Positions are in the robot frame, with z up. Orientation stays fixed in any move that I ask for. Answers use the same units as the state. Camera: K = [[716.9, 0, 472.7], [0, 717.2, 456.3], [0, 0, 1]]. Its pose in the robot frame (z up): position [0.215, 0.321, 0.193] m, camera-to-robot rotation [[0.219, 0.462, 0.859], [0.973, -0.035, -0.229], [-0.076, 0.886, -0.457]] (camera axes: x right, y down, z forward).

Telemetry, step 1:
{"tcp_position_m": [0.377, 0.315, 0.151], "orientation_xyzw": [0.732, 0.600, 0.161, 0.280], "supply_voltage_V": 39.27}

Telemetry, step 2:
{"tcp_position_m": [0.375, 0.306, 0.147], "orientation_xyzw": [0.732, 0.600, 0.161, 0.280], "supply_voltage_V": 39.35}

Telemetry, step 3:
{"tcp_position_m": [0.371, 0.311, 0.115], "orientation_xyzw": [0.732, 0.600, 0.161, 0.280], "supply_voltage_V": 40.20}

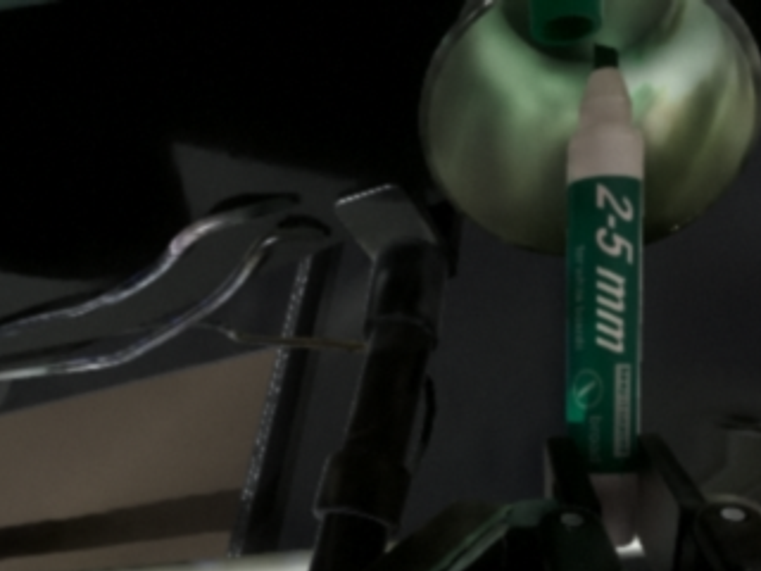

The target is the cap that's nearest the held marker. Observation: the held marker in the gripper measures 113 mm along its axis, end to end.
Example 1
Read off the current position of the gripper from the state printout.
[0.371, 0.311, 0.115]
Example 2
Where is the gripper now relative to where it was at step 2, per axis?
[-0.004, 0.005, -0.032]
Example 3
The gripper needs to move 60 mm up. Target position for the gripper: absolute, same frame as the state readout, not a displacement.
[0.371, 0.311, 0.175]
